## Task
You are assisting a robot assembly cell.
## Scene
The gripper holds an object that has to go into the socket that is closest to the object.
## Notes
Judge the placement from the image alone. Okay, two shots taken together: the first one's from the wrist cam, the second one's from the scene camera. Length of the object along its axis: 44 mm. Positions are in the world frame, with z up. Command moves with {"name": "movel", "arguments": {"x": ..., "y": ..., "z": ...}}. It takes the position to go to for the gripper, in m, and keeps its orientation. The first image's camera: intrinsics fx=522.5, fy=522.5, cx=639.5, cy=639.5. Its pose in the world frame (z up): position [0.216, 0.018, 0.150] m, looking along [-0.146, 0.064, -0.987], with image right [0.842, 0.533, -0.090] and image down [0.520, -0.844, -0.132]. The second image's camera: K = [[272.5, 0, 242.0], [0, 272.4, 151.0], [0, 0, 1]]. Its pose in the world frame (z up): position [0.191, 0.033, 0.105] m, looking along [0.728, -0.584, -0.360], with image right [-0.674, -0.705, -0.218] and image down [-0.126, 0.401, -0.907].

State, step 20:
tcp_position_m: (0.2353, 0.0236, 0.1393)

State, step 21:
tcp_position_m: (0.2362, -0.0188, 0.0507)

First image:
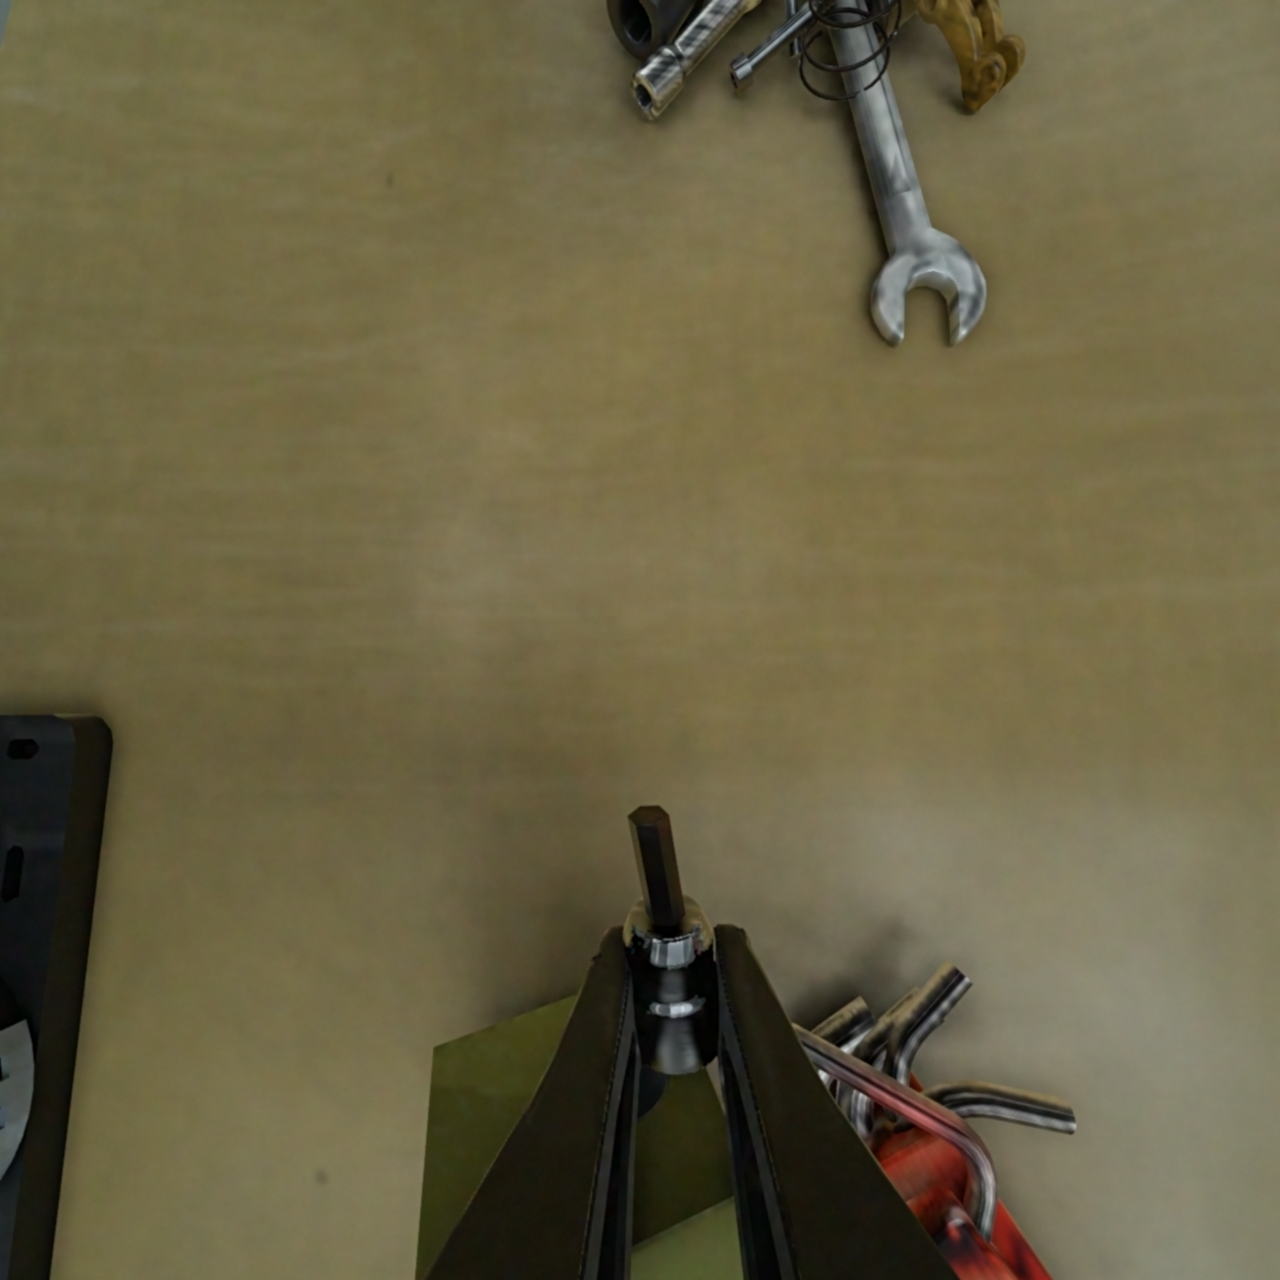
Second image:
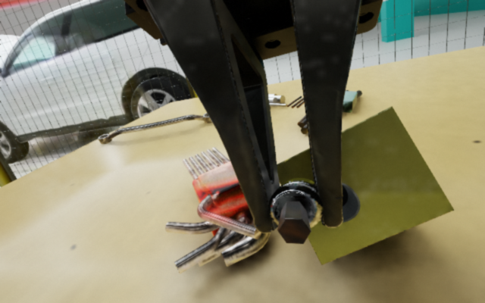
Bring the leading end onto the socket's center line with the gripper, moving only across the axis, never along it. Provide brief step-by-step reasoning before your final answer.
Now at (0.2362, -0.0188, 0.0507)
Move by (-0.0109, -0.0056, -0.0046)
x: 0.2362 - 0.0109 = 0.2253
y: -0.0188 - 0.0056 = -0.0244
z: 0.0507 - 0.0046 = 0.0461
Answer: {"name": "movel", "arguments": {"x": 0.2253, "y": -0.0244, "z": 0.0461}}
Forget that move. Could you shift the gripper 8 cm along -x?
{"name": "movel", "arguments": {"x": 0.1562, "y": -0.0188, "z": 0.0507}}
